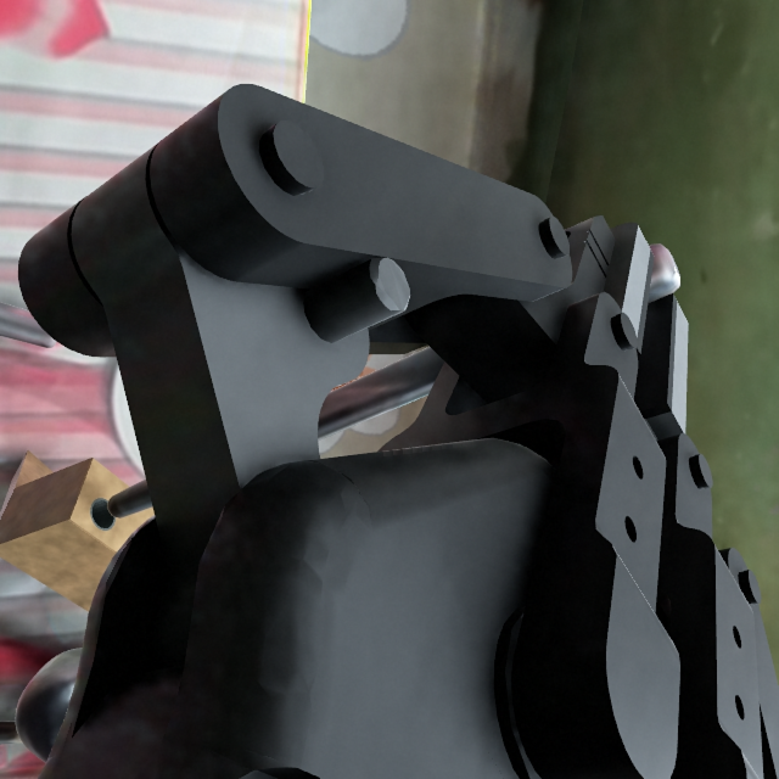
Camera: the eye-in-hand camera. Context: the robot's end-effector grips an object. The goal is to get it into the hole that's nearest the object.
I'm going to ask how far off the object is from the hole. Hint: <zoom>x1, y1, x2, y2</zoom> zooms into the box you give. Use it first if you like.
<zoom>60, 440, 190, 570</zoom>
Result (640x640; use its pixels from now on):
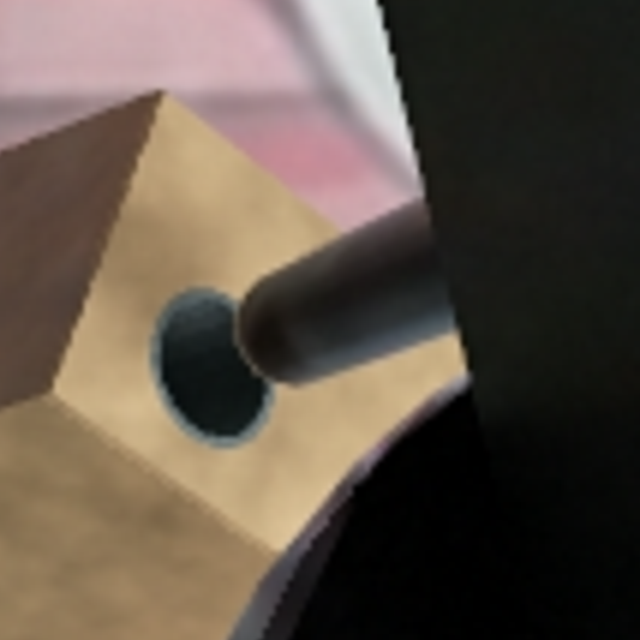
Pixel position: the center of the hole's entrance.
x=214, y=367
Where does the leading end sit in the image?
x=273, y=336
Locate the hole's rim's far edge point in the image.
x=262, y=350
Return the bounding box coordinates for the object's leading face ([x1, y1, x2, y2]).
[223, 278, 322, 394]
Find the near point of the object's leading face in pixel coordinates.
x=227, y=352
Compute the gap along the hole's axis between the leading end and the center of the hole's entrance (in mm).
5.6 mm
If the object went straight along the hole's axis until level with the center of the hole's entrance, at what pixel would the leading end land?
x=199, y=362
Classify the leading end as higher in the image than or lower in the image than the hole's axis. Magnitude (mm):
Higher, 0.6 mm
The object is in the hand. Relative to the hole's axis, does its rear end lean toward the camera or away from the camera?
Toward
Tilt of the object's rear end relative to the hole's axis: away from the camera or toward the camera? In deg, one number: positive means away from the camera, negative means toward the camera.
-6
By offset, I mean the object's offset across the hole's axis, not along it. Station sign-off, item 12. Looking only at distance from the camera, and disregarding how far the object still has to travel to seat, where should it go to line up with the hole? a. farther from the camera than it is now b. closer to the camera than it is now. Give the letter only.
a
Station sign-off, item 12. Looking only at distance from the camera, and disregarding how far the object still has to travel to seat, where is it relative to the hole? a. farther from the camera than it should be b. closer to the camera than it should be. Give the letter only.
b
